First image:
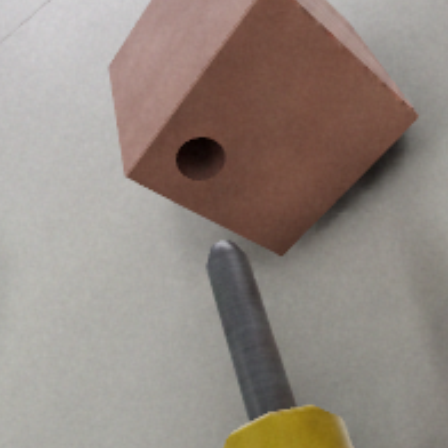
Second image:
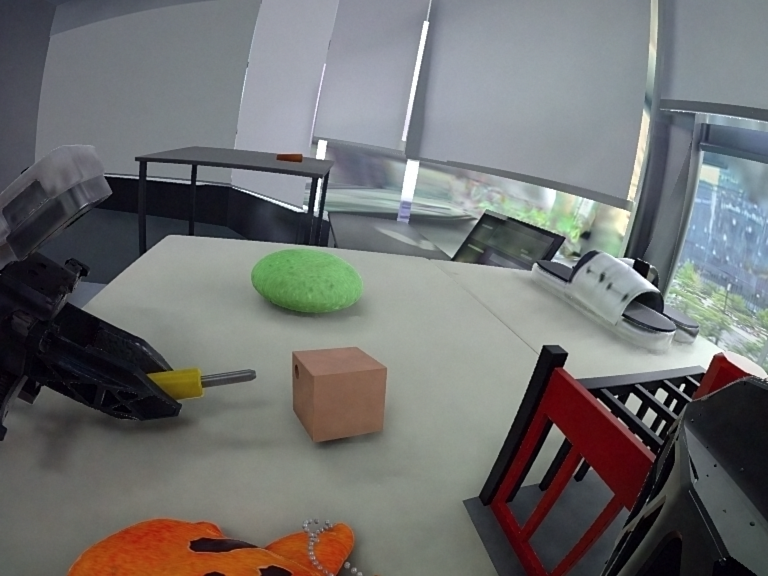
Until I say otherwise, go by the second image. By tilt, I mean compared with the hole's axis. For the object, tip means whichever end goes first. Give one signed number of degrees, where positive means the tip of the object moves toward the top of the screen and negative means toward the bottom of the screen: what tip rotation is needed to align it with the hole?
-5

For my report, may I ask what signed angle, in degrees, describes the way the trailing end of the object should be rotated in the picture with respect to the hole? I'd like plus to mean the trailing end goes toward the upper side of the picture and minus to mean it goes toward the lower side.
+5°

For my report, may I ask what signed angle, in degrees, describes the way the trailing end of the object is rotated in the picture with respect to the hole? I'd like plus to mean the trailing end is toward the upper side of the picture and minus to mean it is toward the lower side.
-5°

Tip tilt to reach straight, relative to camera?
8° away from the camera.

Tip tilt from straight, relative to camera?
8° toward the camera.

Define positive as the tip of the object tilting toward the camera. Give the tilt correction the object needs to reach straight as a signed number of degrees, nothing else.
-8
